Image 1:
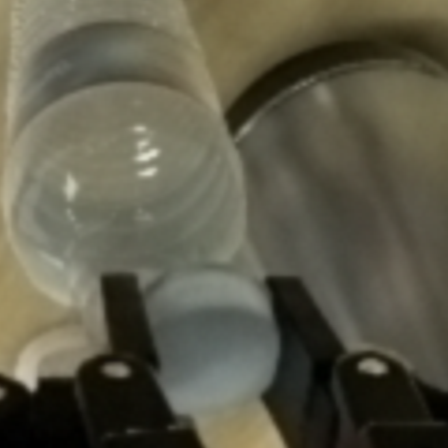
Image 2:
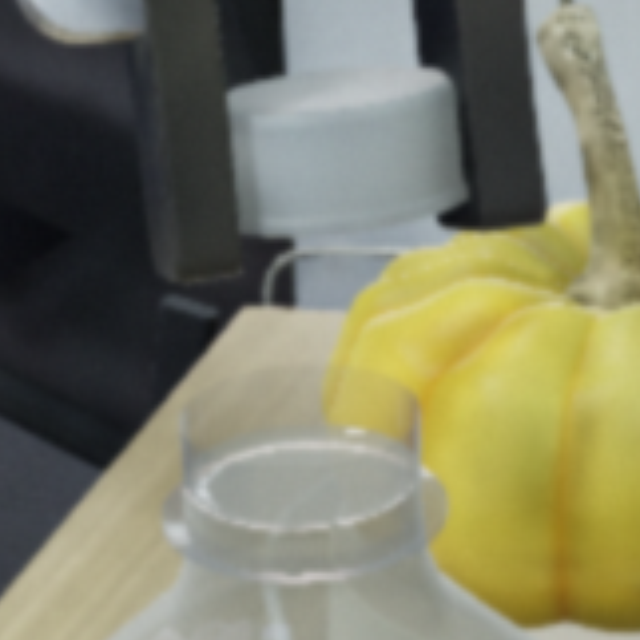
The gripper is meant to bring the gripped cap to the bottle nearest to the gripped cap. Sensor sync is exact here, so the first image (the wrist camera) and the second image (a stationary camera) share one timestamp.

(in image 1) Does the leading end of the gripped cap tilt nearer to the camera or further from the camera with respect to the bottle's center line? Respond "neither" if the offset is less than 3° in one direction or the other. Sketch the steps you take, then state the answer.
If it were straight, the gripped cap would be seen about 45° from end-on
It's seen about 38° from end-on
Its rear end leans 45 - 38 = 7° nearer to the camera, so its leading end points further from the camera
Answer: further

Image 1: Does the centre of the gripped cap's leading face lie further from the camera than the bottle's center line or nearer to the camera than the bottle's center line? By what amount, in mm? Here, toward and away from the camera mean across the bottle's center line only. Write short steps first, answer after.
Image 1: leading end at (202, 325), bottle at (139, 312)
Image 2: leading end at (337, 202), bottle at (301, 474)
Let g be the gap along the axis, d the offset away from image 1's camera, and s the offset to the right in image 1
s ≈ 12.5 mm
In image 1 it looks 4.0 mm out along the axis: 0.69 g + 0.73 d - 0.03 s = 4.0
In image 2 it looks 29.4 mm out along the axis: 0.89 g - 0.41 d + 0.17 s = 29.4
Solving: g = 23.3 mm, d = -16.0 mm
Answer: 16.0 mm nearer

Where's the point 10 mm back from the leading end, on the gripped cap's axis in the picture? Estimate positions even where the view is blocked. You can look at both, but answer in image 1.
(209, 357)

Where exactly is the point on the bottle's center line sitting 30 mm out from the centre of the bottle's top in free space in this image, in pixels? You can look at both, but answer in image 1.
(151, 414)

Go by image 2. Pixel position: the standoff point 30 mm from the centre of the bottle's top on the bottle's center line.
(288, 208)

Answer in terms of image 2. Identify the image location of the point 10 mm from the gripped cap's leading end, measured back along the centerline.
(330, 111)

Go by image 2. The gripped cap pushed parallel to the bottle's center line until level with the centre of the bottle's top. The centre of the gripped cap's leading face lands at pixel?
(345, 395)

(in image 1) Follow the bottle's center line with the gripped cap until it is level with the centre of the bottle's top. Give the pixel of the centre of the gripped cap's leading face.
(186, 249)
